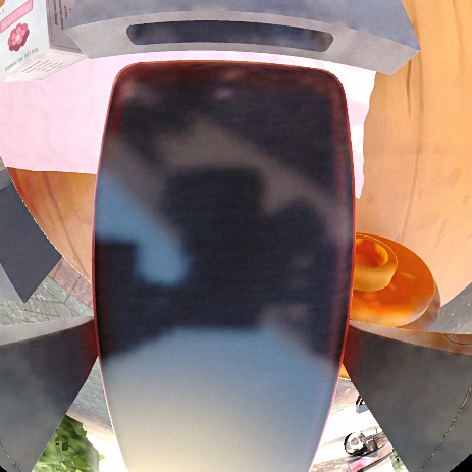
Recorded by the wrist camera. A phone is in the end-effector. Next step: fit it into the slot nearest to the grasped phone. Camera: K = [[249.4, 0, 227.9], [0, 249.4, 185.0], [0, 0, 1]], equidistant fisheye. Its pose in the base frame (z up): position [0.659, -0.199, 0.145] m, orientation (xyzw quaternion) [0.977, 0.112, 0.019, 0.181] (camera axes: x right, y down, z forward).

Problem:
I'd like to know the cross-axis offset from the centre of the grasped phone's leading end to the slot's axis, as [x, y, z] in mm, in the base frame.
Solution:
[-0.6, -0.6, -1.0]
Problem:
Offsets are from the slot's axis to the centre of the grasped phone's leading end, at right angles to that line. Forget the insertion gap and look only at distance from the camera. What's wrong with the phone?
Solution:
Too close to the camera.
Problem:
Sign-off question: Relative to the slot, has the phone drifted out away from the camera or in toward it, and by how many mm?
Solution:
In toward the camera, 1.2 mm
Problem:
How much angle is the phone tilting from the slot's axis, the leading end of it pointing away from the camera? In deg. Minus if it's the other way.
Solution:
+3.1
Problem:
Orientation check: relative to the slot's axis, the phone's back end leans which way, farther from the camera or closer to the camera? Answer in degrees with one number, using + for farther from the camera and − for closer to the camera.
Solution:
-3.1
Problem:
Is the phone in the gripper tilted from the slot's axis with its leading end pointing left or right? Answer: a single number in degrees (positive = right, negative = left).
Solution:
+0.1
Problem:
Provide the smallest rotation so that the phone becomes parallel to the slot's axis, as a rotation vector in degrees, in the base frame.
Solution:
[3, 1, 0]
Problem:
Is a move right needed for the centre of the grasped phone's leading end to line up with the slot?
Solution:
no
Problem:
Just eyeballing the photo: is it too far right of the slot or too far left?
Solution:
It's too far right.
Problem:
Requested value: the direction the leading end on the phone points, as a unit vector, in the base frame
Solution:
[-0.16, 0.85, -0.50]
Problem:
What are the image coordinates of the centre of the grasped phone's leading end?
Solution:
(230, 66)
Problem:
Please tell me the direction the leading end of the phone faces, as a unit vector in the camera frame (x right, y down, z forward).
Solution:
[0.03, -0.99, 0.16]
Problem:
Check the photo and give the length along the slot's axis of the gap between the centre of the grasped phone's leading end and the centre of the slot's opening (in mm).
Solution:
16.6 mm
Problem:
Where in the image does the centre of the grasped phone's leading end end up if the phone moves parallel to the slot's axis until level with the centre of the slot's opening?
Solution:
(231, 30)
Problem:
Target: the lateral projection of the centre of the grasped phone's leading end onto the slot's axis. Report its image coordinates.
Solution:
(228, 67)
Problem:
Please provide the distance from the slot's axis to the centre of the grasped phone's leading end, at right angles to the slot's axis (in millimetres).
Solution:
1.4 mm
